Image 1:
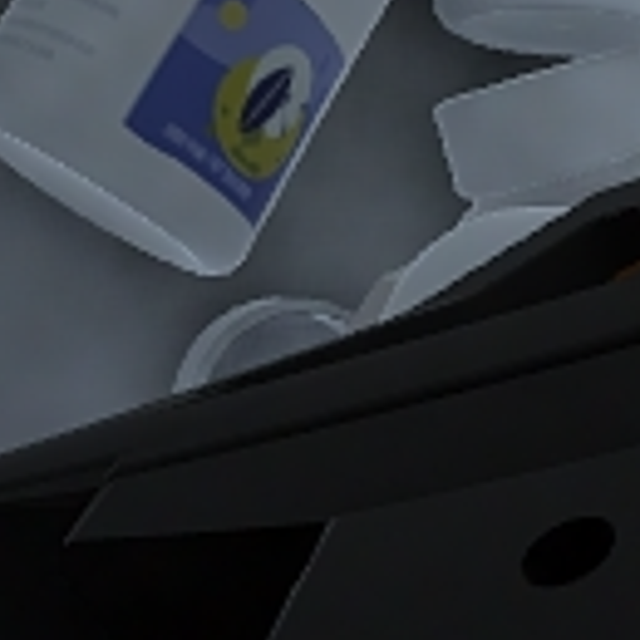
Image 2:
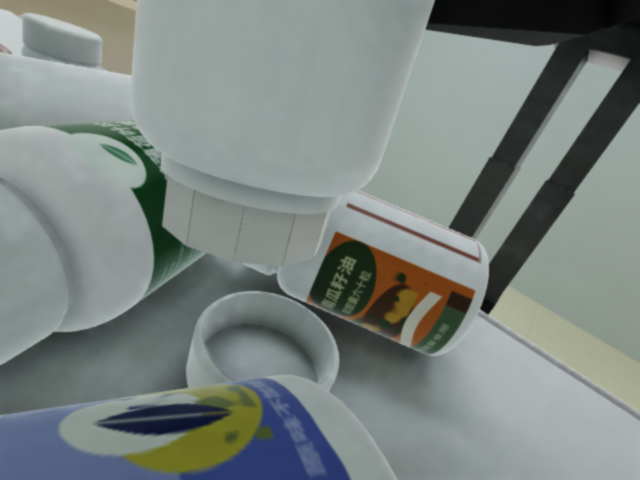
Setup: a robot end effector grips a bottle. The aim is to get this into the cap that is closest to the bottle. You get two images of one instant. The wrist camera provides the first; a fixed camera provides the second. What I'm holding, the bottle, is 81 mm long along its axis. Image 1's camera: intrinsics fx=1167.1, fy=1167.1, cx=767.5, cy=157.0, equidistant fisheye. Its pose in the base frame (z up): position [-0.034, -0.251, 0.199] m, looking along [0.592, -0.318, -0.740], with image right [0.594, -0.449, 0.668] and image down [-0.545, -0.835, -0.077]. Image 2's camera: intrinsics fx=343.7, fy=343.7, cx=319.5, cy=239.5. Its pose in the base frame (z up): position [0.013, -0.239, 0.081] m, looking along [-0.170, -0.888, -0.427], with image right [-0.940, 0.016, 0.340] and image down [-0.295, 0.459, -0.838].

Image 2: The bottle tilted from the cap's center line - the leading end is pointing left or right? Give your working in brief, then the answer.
Leading end at x=245, y=227
30 mm back along its center line: x=275, y=83
If it were straight, that would be at x=286, y=87
The difference has a component of 13.7 px left
At about 5.51 px/mm, that's 13.7 / 5.51 = 2.5 mm
Its back end leans asin(2.5 / 30) = 5° that way, so its leading end points right
So: right

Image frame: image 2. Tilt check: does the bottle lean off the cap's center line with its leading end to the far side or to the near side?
near side

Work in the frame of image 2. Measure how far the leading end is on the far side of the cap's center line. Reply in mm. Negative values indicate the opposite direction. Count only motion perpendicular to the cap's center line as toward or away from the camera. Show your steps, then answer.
Image 2: leading end at x=245, y=227, cap at x=272, y=336
Image 1: leading end at x=441, y=372, cap at x=305, y=421
Let g be the gap along the axis, d the offset away from image 2's camera, and s the offset to the right in image 2
s ≈ -14.5 mm
In image 2 it looks 19.4 mm out along the axis: 0.74 g + 0.67 d + 0.07 s = 19.4
In image 1 it looks -13.4 mm across the axis (down is positive): 0.58 d + 0.82 s = -13.4
Solving: g = 29.9 mm, d = -2.6 mm
So: -2.6

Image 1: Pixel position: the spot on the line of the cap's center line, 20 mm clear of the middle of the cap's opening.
x=349, y=437

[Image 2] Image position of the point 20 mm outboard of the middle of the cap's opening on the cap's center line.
x=295, y=278

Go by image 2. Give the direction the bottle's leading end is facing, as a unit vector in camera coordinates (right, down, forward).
[-0.26, 0.90, 0.35]

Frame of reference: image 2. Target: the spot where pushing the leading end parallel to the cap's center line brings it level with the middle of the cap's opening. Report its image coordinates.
x=216, y=327

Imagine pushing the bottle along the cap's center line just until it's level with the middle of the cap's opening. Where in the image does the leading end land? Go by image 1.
x=363, y=357

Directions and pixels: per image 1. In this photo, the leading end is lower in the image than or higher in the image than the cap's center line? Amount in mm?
12.8 mm higher

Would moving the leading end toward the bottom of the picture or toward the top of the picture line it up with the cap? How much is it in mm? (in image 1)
12.8 mm down
